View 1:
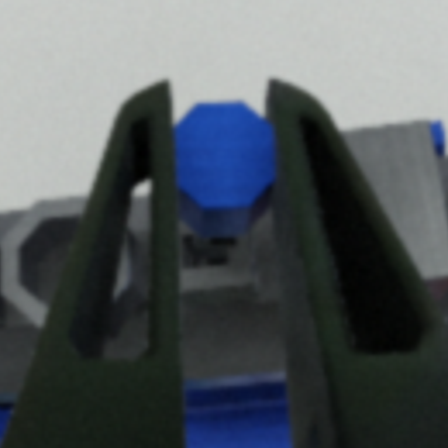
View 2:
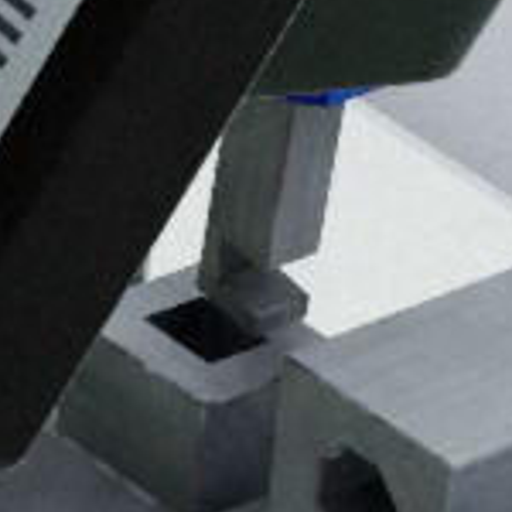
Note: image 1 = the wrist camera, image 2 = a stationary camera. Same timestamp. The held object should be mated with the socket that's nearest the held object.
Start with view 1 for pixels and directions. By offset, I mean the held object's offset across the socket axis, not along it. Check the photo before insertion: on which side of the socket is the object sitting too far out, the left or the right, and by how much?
The right, 3.0 mm
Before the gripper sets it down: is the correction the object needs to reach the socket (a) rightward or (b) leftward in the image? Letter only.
b
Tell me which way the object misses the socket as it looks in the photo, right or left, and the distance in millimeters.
Right, 3.0 millimeters
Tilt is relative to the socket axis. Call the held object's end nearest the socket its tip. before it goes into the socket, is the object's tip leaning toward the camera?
no
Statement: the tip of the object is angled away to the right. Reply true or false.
false
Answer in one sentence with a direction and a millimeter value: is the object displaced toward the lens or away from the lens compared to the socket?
It is displaced 1.6 mm away from the lens.
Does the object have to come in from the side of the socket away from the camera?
Yes
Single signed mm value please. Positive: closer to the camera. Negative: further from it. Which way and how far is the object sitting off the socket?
-1.6
